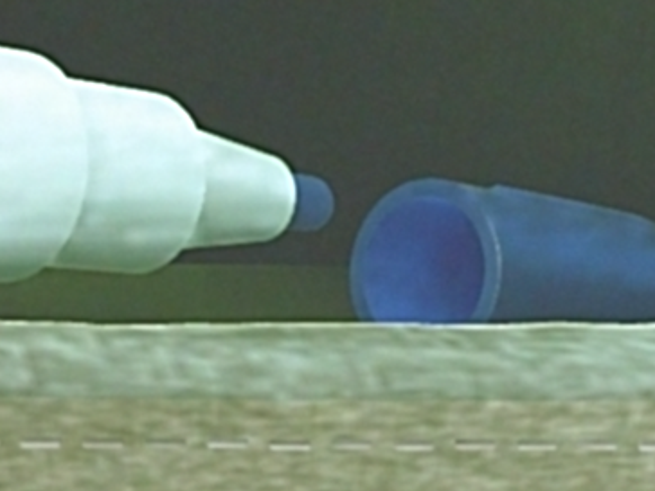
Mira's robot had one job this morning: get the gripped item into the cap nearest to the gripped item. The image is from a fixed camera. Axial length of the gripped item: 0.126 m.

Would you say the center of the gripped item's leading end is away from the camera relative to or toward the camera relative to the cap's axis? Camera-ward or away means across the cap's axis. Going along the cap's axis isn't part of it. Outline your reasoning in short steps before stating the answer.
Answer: Leading end at (319, 205), cap at (422, 271)
Gap along the axis ≈ 18.7 mm
Pushed straight in, it lands at (465, 227)
Its miss has a component of 36.0 px toward the camera
Scale that way ≈ 10.13 px/mm
Offset = 36.0 / 10.13 = 3.6 mm
Final answer: toward
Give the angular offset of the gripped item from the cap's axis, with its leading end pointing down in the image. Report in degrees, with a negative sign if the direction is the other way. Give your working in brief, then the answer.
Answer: Leading end at (319, 205)
20 mm back along its center line: (117, 180)
If it were straight, that would be at (129, 176)
The difference has a component of 5.4 px down in the image
At about 15.24 px/mm, that's 5.4 / 15.24 = 0.4 mm
Its rear end leans asin(0.4 / 20) = 1° that way, so its leading end points up in the image
Final answer: -1
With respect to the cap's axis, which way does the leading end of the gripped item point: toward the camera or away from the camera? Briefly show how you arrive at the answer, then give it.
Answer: Leading end at (319, 205)
20 mm back along its center line: (117, 180)
If it were straight, that would be at (129, 176)
The difference has a component of 11.0 px away from the camera
At about 11.1 px/mm, that's 11.0 / 11.1 = 1.0 mm
Its rear end leans asin(1.0 / 20) = 3° that way, so its leading end points toward the camera
Final answer: toward
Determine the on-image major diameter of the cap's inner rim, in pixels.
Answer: 151 px
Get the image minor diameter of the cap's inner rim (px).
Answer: 121 px
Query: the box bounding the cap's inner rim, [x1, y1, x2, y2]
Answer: [362, 196, 484, 346]
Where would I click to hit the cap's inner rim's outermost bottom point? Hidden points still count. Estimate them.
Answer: (412, 346)
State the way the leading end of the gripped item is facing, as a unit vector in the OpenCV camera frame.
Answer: [0.61, 0.04, 0.79]
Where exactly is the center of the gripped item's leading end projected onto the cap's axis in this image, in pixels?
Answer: (274, 253)
